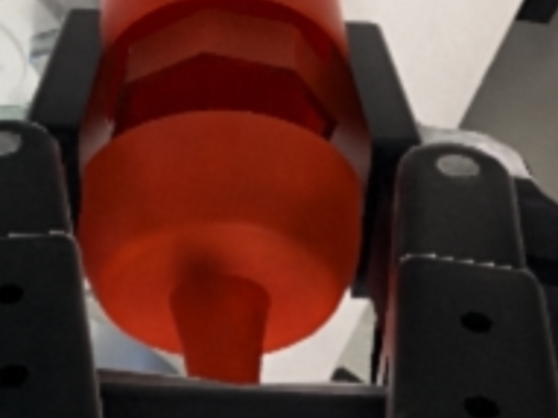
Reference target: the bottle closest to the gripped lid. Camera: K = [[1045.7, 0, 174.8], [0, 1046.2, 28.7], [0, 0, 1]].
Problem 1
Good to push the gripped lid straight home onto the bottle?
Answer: Yes. It's lined up and straight, so guide it straight on.
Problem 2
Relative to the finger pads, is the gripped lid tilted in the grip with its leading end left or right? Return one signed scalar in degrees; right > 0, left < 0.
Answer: 0
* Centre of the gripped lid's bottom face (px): (217, 207)
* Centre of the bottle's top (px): (221, 132)
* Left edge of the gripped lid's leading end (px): (73, 203)
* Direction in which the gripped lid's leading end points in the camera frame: [0.04, -0.68, 0.74]
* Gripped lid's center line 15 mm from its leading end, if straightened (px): (214, 316)
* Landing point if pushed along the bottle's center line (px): (220, 140)
